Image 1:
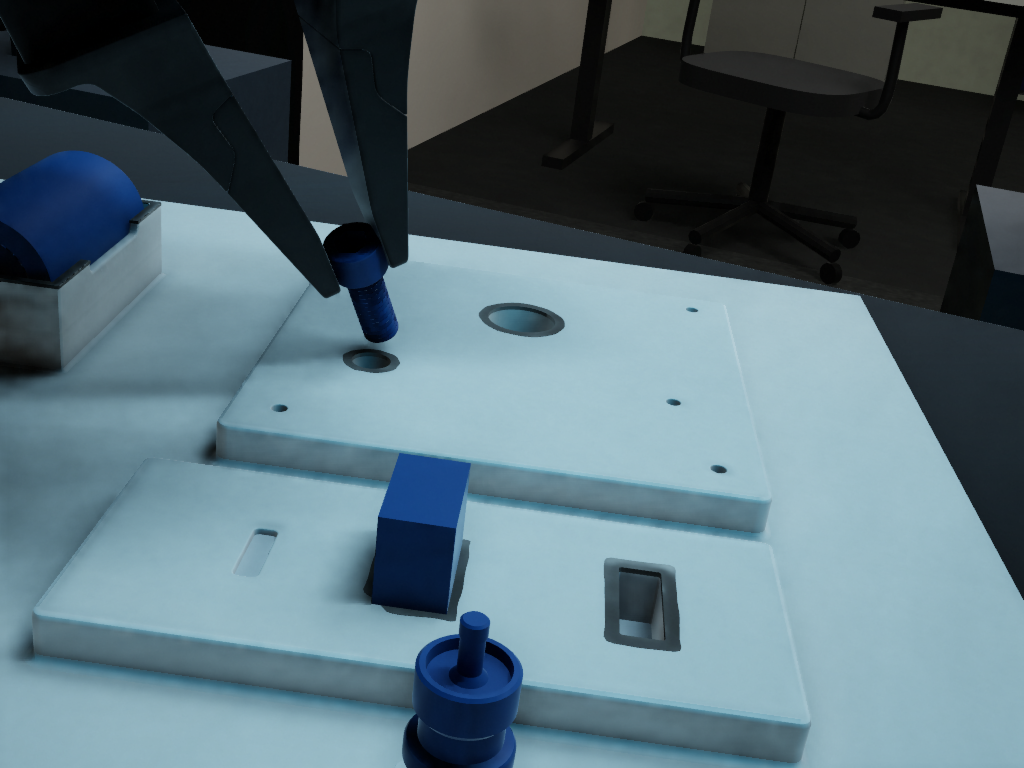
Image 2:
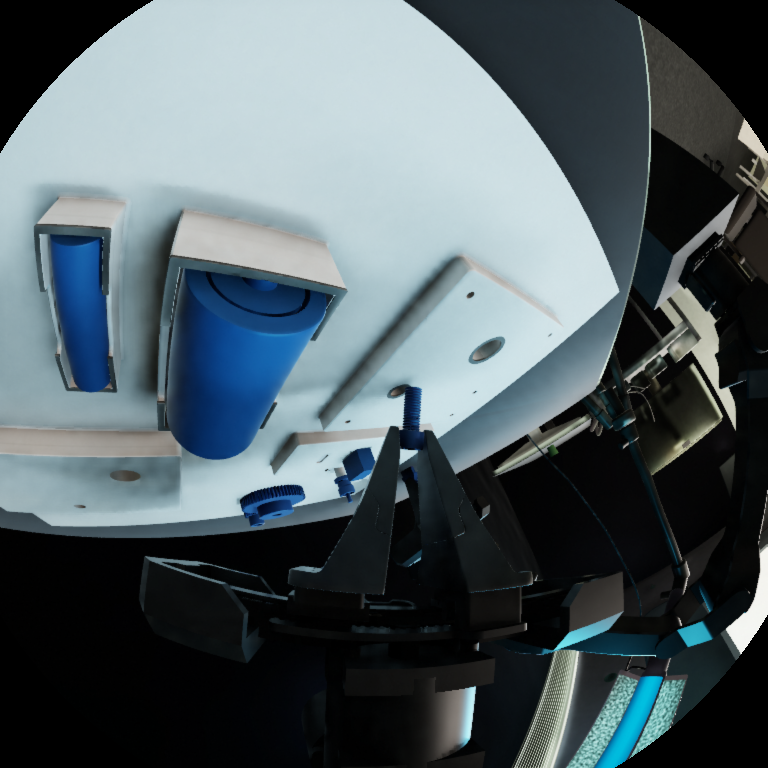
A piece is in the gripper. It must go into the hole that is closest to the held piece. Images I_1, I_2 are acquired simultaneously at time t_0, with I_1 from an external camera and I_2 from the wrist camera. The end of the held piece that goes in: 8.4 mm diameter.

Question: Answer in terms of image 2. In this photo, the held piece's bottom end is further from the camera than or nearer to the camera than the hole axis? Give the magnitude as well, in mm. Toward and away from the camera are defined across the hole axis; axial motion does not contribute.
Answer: nearer, 4.7 mm
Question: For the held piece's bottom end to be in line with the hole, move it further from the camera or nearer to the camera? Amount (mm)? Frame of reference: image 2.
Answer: further, 4.7 mm
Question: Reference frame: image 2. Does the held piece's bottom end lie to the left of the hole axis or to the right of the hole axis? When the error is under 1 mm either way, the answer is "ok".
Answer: right
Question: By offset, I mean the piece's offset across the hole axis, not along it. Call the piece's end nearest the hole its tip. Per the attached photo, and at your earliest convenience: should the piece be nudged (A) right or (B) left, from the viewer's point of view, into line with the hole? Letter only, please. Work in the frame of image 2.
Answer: B
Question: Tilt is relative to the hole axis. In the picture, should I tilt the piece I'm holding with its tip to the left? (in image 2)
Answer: Yes
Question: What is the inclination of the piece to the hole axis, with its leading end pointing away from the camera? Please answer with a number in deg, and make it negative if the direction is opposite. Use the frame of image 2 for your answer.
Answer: -8
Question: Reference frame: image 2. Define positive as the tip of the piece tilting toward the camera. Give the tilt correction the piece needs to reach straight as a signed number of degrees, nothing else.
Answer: -8
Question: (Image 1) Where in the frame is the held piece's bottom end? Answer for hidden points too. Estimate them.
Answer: (381, 331)
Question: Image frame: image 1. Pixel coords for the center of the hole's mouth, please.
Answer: (371, 360)
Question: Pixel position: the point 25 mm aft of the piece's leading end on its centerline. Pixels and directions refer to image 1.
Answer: (355, 254)
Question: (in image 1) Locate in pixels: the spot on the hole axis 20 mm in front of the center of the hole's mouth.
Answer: (377, 277)
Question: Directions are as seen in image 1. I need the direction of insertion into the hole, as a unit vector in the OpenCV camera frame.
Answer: [-0.12, 0.90, 0.42]
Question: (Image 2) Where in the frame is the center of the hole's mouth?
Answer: (399, 391)
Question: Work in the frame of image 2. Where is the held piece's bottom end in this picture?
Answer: (413, 388)
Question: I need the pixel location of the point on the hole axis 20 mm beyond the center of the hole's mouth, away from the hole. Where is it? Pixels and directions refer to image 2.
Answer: (415, 427)
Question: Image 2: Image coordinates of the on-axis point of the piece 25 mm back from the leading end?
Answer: (409, 442)
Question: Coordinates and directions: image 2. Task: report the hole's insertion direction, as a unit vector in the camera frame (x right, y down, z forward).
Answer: [-0.36, -0.82, 0.45]
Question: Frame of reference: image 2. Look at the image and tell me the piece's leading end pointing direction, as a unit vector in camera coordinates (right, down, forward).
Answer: [0.09, -0.96, 0.26]
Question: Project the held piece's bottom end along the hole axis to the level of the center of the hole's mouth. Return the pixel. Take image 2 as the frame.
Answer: (410, 381)
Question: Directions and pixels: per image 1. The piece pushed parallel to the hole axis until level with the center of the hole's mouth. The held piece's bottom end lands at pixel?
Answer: (380, 346)
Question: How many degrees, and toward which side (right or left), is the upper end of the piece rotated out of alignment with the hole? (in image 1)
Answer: 16° to the left
